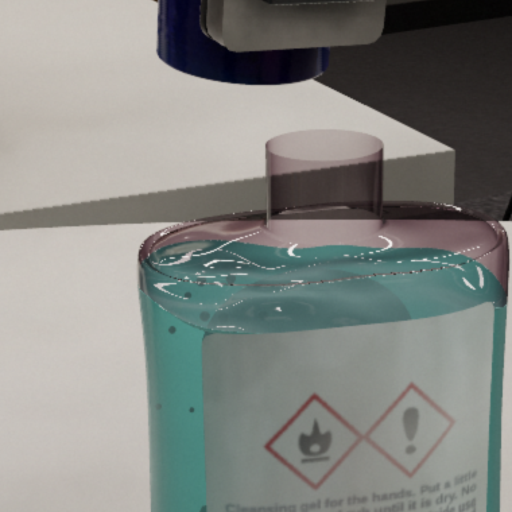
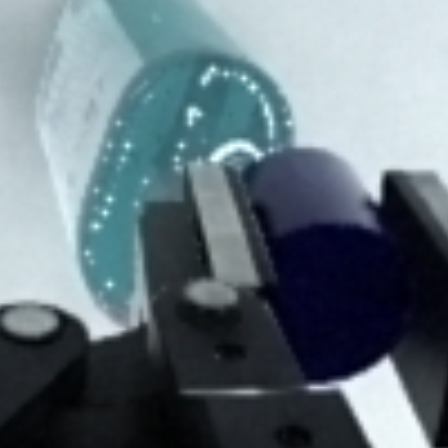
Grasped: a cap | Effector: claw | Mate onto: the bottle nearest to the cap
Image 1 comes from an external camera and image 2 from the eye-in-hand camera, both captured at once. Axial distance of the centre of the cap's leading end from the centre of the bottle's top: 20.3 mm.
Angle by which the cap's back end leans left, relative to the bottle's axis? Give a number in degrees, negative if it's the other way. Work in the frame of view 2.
7

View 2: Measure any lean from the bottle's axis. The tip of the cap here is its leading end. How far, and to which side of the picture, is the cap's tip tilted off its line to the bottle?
7° to the right

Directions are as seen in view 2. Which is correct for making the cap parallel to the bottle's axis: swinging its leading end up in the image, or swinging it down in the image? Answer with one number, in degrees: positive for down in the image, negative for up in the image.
3

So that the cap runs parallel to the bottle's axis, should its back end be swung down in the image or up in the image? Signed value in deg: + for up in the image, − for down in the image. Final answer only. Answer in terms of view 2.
3

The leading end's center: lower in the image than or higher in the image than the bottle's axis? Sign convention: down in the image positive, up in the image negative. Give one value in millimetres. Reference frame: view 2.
-6.2

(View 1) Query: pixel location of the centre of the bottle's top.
x=326, y=223

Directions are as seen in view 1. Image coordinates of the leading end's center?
x=242, y=58

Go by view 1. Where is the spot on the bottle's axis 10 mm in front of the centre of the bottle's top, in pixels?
x=325, y=148

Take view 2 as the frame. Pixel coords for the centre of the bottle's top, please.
x=191, y=208

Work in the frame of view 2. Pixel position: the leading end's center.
x=295, y=217

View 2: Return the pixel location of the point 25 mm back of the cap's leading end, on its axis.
x=324, y=302

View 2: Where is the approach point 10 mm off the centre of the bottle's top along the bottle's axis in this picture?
x=204, y=233

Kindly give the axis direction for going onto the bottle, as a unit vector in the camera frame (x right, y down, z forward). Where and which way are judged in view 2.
[-0.03, -0.22, 0.97]

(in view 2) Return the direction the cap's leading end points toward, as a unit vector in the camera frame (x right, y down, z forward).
[0.09, -0.27, 0.96]

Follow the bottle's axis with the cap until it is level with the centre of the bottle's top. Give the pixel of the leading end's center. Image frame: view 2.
x=260, y=170

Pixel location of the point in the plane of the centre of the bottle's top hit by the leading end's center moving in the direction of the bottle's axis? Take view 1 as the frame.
x=246, y=208
